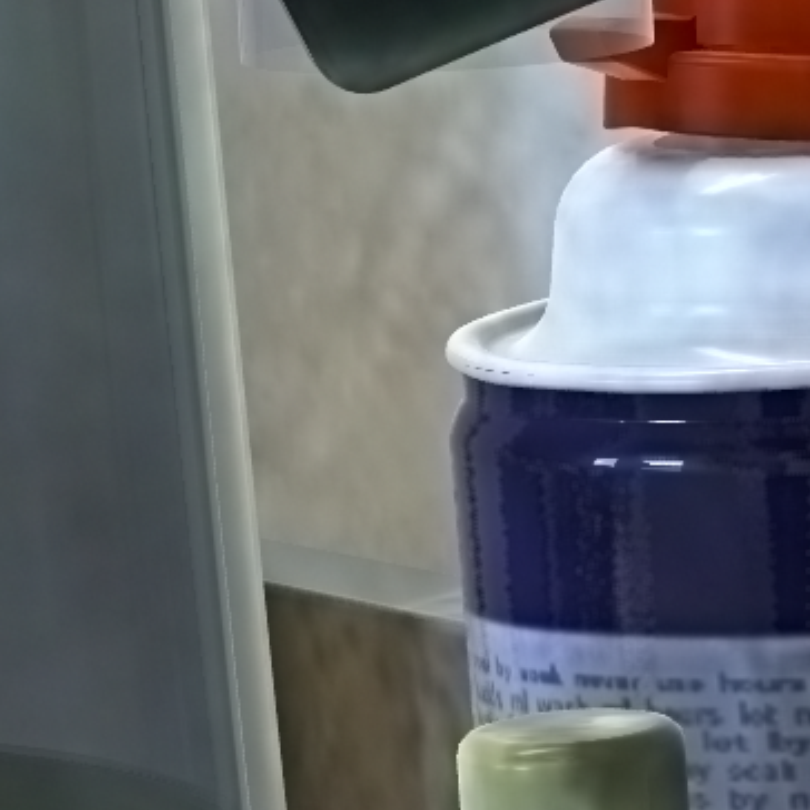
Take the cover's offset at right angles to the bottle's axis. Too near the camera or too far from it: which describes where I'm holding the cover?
Too near the camera.

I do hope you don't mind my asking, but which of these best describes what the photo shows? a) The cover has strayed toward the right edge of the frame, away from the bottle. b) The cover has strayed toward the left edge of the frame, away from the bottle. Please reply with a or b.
b
